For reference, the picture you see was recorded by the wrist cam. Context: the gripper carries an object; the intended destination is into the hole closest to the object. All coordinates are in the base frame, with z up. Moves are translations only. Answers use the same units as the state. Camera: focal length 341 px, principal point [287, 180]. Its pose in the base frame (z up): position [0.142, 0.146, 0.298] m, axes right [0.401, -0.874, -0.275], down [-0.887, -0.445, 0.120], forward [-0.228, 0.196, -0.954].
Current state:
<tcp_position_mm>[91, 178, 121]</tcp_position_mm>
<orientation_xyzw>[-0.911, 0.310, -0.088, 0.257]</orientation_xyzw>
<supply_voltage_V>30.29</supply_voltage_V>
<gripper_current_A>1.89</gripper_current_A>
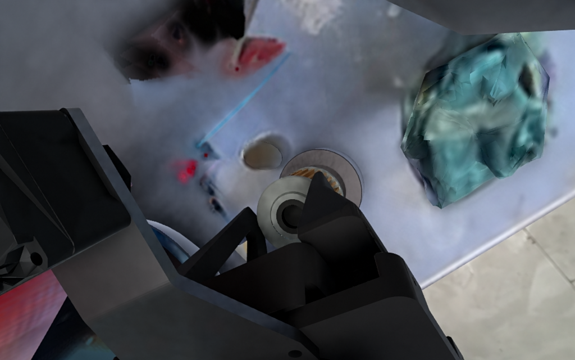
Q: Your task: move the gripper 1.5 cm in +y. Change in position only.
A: [0, 15, 0]
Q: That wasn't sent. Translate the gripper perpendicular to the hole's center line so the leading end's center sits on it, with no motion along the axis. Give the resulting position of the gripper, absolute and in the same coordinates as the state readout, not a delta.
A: [87, 180, 121]
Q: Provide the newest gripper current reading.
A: 1.89 A
